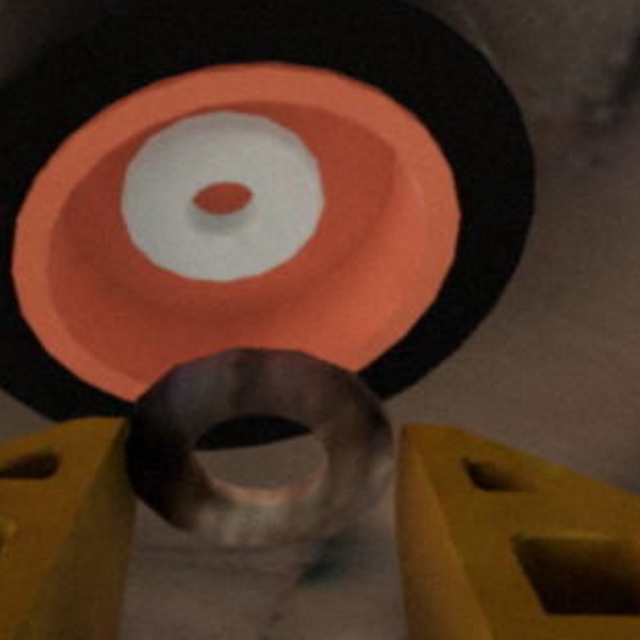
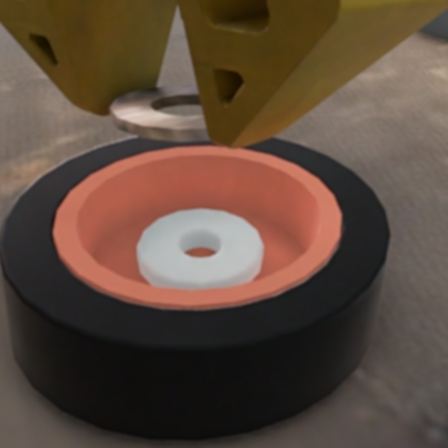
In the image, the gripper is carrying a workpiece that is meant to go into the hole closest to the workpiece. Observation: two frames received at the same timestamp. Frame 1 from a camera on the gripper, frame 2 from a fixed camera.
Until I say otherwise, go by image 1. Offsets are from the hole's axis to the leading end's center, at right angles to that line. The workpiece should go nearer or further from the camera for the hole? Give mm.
Nearer, 3.5 mm.

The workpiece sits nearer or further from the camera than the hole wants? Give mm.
Further, 3.5 mm.

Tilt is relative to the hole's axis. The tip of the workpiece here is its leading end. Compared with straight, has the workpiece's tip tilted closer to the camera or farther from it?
Farther from the camera.

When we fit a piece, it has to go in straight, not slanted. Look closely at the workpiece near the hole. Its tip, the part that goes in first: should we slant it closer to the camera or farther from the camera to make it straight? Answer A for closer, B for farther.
A

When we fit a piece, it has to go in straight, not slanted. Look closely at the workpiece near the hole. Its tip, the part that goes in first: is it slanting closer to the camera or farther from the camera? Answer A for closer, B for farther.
B

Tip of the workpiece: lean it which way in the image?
Left

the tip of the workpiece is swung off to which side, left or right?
right
